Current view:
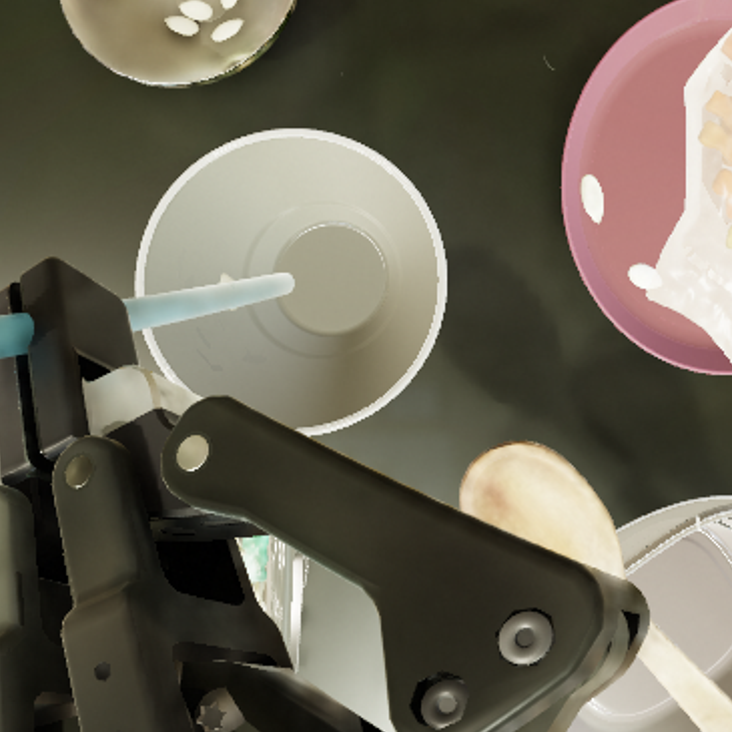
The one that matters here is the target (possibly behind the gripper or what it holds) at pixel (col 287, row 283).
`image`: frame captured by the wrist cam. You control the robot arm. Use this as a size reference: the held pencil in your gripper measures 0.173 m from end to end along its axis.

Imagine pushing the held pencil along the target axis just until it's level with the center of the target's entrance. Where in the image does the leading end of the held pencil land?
(287, 283)

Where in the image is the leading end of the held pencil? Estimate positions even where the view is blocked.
(284, 283)

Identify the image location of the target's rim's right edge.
(440, 274)

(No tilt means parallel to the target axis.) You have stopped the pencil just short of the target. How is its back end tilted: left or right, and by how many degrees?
Left, 10°

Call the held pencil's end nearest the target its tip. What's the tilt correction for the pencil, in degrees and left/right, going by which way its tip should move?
10° left

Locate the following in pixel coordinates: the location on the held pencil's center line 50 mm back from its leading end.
(226, 296)

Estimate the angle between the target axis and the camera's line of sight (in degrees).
7°

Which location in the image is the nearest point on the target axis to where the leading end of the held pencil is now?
(285, 283)

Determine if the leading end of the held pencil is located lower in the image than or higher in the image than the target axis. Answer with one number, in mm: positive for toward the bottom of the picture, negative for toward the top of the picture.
0.0

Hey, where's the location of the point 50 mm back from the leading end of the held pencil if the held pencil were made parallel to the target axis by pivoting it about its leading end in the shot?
(258, 285)

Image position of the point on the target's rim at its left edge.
(141, 286)

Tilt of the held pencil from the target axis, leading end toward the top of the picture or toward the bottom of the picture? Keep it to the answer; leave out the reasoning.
up
